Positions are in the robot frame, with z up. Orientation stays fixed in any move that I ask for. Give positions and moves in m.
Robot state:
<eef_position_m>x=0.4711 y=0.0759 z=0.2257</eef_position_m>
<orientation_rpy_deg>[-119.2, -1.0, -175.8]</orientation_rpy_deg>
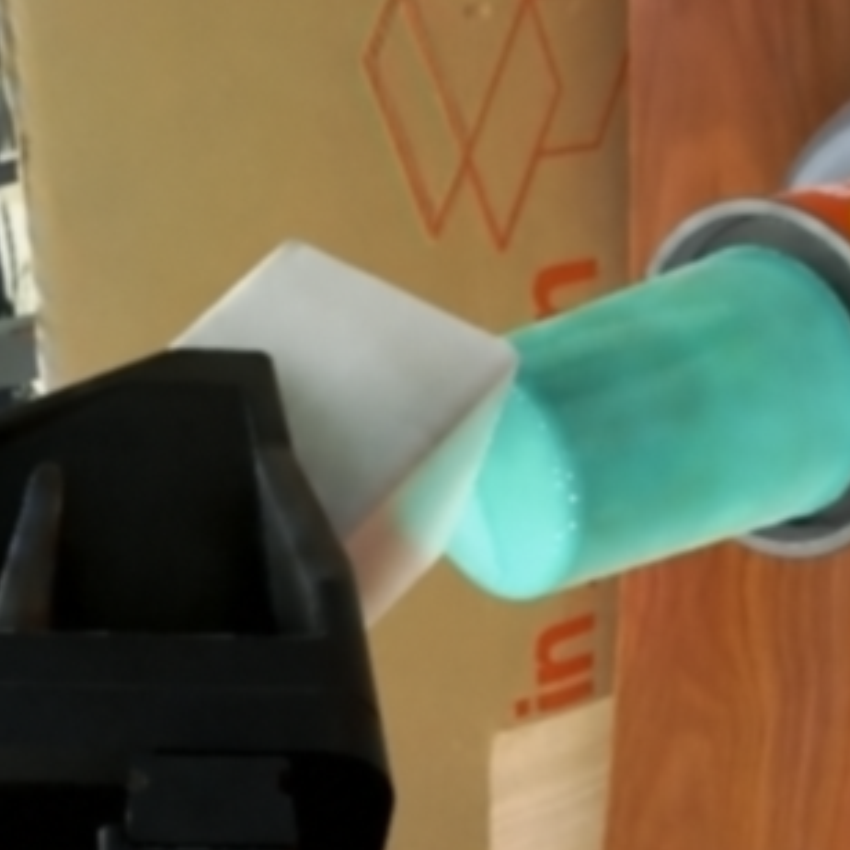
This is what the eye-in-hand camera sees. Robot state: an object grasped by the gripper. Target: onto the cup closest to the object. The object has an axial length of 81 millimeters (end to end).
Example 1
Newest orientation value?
[-119.2, -1.0, -175.8]
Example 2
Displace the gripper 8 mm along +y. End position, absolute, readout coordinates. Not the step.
x=0.4711 y=0.0839 z=0.2257
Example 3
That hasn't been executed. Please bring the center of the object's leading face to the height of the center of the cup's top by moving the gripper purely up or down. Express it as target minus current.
x=0.0000 y=0.0000 z=-0.0215
